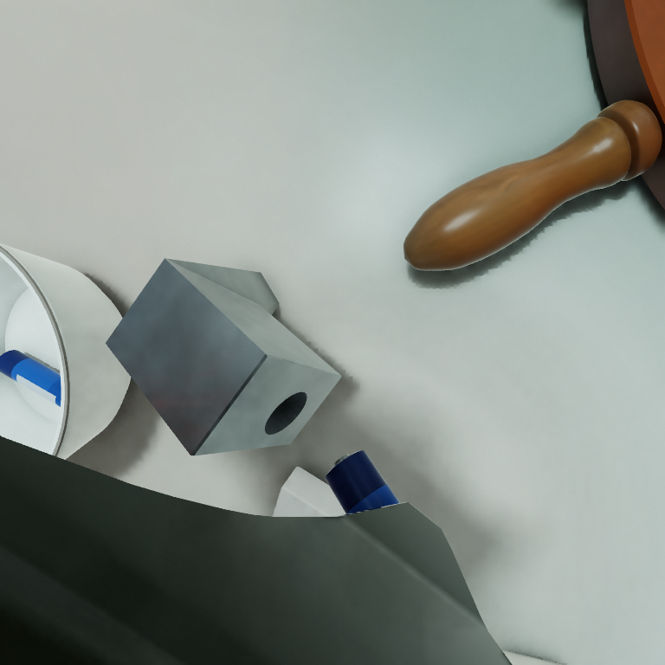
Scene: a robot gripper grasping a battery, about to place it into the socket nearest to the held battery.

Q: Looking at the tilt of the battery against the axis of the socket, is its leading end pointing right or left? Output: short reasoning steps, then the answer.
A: Leading end at [341, 459]
10 mm back along its center line: [360, 489]
If it were straight, that would be at [366, 483]
The difference has a component of 7.6 px left
At about 3.58 px/mm, that's 7.6 / 3.58 = 2.1 mm
Its back end leans asin(2.1 / 10) = 12° that way, so its leading end points right
Final answer: right
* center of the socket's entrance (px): [286, 413]
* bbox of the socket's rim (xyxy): [264, 391, 307, 434]
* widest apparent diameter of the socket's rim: 56 px
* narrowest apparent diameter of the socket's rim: 21 px
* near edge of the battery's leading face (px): [338, 455]
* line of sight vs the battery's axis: 78°
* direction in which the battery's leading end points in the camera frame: [-0.54, -0.70, 0.47]
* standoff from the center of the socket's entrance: 23.1 mm
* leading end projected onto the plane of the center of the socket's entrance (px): [291, 408]
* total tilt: 12°
